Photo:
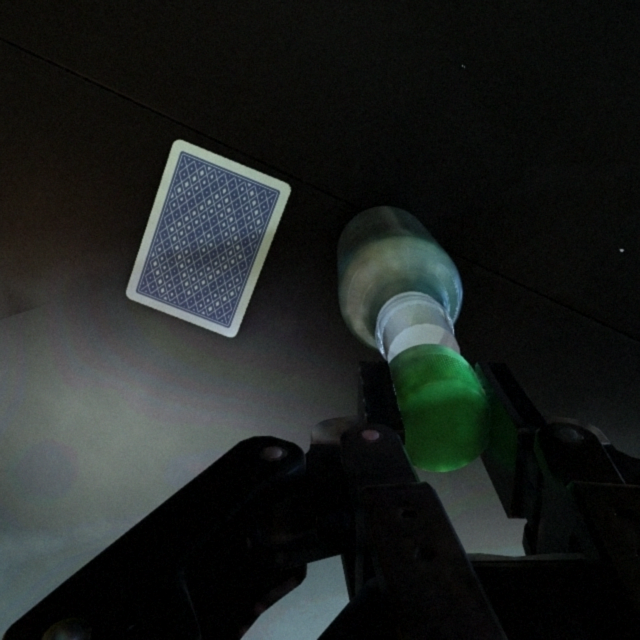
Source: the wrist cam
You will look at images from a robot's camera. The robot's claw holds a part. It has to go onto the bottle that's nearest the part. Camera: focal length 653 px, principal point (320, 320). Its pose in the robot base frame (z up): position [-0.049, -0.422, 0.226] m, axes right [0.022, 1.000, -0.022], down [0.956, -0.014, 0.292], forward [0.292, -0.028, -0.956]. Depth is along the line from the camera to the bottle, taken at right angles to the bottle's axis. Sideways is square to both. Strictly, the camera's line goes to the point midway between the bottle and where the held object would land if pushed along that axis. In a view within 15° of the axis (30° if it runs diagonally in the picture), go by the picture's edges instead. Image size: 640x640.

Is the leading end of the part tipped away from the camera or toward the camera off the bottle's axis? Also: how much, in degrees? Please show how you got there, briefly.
If it were straight, the part would be seen about 24° from end-on
It's seen about 27° from end-on
Its tail end leans 27 - 24 = 3° away from the camera, so its leading end points toward the camera
=> 3° toward

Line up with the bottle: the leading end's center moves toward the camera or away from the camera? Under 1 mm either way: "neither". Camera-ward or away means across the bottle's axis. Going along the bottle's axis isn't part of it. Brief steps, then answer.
Leading end at (426, 386), bottle at (423, 358)
Gap along the axis ≈ 14.0 mm
Pushed straight on, it lands at (420, 367)
Its miss has a component of 7.8 px away from the camera
Scale that way ≈ 3.26 px/mm
Offset = 7.8 / 3.26 = 2.4 mm
=> toward

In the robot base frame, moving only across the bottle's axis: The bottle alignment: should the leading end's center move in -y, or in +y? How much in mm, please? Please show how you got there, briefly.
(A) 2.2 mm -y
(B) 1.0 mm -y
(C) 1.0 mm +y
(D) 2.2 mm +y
Move right ≈ 1.9 mm, along [-0.33, 0.94, 0.00]
Move away from the camera ≈ -2.4 mm, along [0.94, 0.33, 0.00]
y: 1.9 × 0.94 + -2.4 × 0.33 = 1.0 mm
=> C

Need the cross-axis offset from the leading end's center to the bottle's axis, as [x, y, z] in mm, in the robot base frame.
[-2.9, 1.0, 0.0]

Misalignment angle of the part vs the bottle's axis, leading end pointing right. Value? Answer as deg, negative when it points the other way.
-1

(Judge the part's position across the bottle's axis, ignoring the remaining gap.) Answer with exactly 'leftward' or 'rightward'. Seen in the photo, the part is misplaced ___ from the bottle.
leftward

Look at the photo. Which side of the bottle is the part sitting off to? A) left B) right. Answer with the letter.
A

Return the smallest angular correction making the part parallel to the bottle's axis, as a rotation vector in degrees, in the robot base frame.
[2, -2, 0]

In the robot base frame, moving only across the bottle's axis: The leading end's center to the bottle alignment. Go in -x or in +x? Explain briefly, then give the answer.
Move right ≈ 1.9 mm, along [-0.33, 0.94, 0.00]
Move away from the camera ≈ -2.4 mm, along [0.94, 0.33, 0.00]
x: 1.9 × -0.33 + -2.4 × 0.94 = -2.9 mm
=> -x

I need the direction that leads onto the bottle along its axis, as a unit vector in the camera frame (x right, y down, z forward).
[0.02, -0.29, 0.96]

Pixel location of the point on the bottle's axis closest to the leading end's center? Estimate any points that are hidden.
(430, 376)
